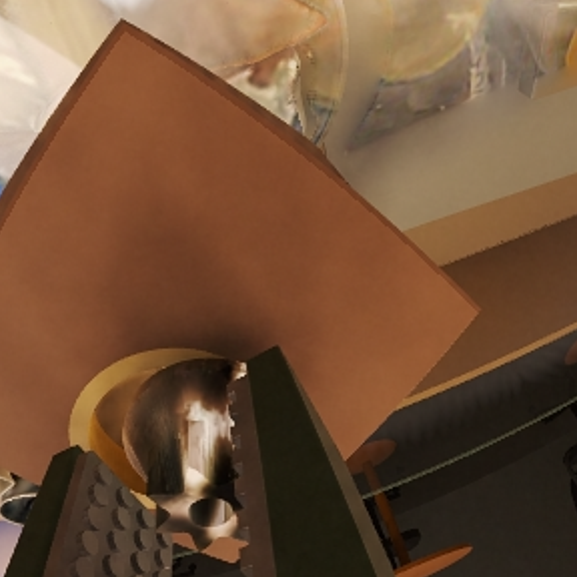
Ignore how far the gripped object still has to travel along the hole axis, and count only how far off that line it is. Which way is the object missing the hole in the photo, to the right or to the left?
It's missing it to the right.

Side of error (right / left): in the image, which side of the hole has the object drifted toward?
Right

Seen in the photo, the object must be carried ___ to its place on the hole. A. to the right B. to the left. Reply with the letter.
B

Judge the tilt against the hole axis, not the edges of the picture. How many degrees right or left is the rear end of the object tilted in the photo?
5.5° left.

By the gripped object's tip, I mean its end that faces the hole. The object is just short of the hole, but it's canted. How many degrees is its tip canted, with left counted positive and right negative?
-5.5°

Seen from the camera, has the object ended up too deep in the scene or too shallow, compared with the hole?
Too shallow

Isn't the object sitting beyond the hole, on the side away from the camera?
No

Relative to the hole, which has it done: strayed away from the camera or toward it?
toward
